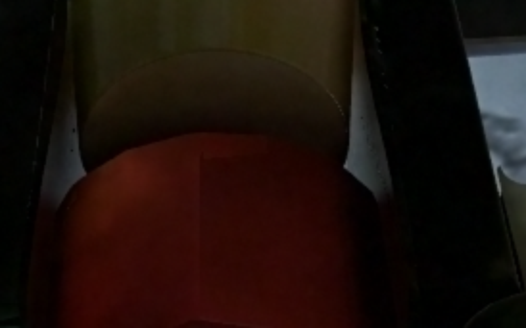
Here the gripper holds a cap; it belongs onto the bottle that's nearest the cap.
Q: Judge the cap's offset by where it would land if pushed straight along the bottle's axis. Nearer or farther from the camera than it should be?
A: farther

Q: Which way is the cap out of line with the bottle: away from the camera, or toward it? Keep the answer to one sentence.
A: It is out of line away from the camera.

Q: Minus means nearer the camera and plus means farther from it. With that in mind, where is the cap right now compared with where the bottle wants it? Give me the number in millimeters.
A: +7.5 mm
